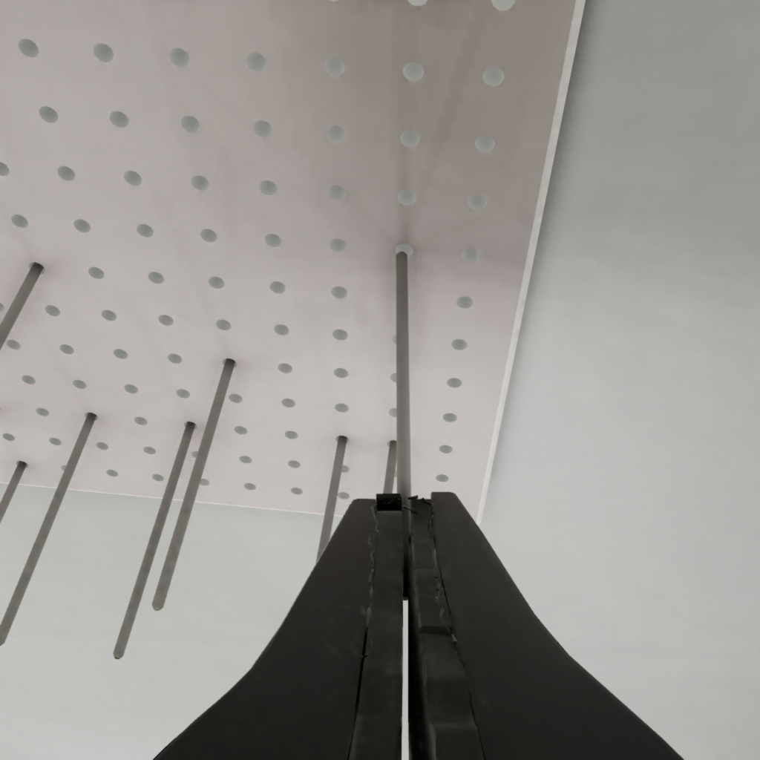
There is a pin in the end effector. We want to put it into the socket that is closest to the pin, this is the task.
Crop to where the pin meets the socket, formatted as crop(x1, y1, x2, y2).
crop(300, 220, 480, 400)
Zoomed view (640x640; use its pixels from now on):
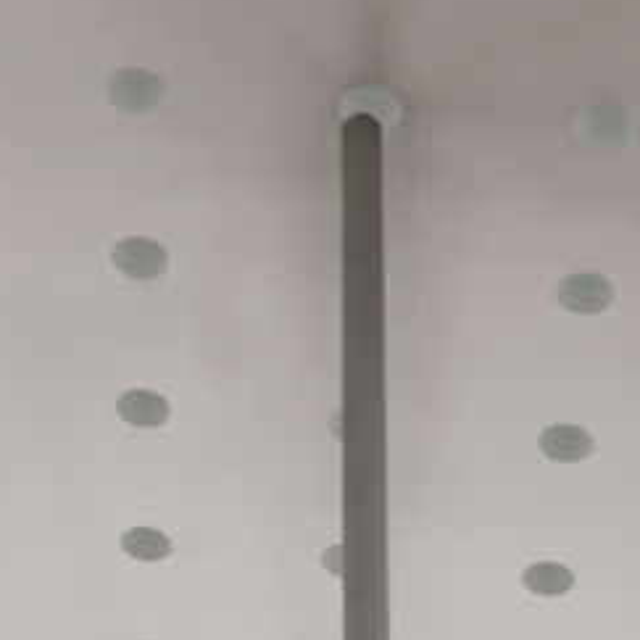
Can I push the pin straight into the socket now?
No. Tilt the pin's back end 6.1 degrees left, pivoting on its leading end. Then slide it straight in.
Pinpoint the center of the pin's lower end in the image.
x=361, y=120
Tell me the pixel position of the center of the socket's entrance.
x=369, y=108
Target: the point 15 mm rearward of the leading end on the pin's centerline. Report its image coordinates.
x=363, y=381
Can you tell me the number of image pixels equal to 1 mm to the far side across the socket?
18.0
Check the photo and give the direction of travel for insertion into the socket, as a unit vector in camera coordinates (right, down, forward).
[0.11, -0.76, 0.64]
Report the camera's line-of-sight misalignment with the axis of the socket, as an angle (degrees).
41.5
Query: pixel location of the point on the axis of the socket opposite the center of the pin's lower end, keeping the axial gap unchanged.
x=367, y=121
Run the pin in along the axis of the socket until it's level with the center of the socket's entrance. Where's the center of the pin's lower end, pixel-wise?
x=363, y=107
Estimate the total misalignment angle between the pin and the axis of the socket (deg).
6.1
